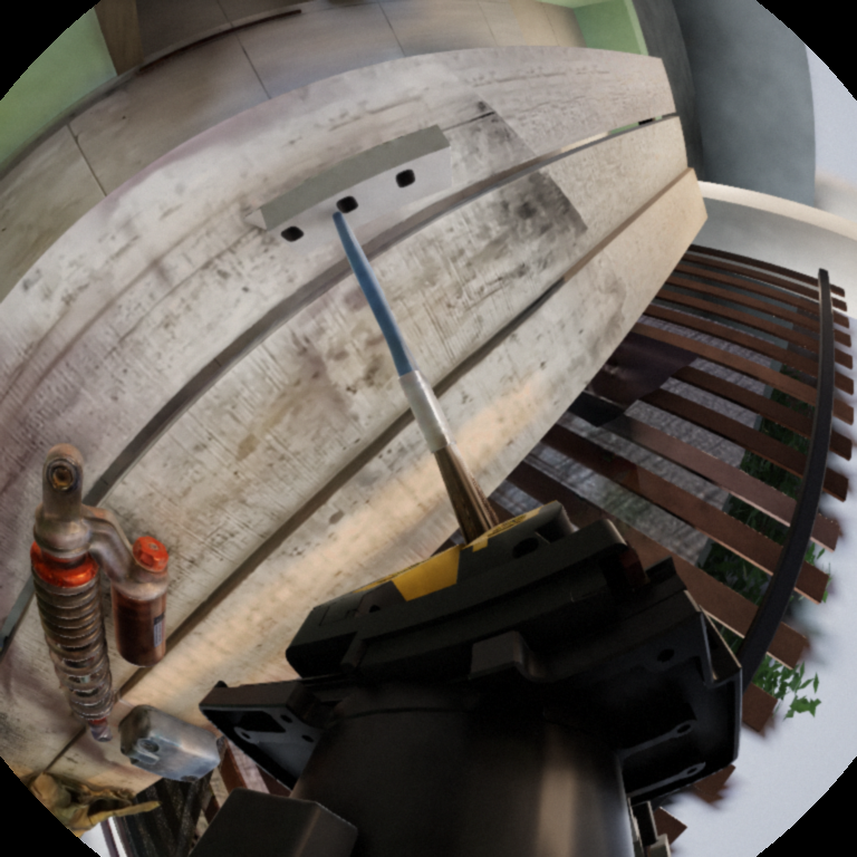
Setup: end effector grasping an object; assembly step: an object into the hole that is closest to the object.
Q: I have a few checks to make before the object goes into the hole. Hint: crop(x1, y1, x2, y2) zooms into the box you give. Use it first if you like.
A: crop(270, 170, 390, 290)
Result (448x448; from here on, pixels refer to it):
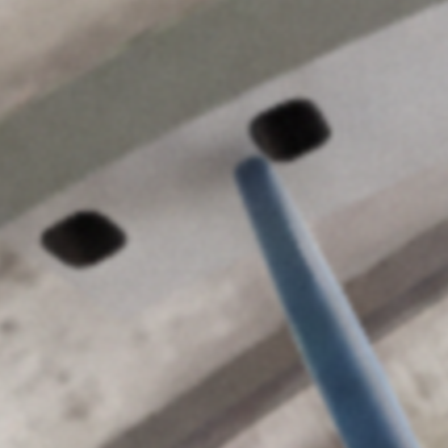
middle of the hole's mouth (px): [290, 131]
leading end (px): [248, 161]
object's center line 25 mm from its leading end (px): [304, 279]
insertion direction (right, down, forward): [-0.40, -0.91, -0.09]
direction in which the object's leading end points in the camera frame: [-0.41, -0.90, 0.11]
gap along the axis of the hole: 0.9 mm
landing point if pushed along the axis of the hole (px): [246, 156]
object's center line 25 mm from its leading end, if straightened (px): [308, 298]
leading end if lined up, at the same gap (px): [292, 136]

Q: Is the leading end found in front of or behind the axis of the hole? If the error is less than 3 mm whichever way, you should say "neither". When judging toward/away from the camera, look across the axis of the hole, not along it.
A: neither

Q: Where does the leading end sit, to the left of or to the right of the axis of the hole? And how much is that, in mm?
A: 7.2 mm left

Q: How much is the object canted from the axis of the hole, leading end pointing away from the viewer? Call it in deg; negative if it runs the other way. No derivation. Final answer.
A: +12

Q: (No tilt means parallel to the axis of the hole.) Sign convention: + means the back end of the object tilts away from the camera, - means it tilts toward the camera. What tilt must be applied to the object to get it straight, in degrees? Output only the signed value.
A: +12
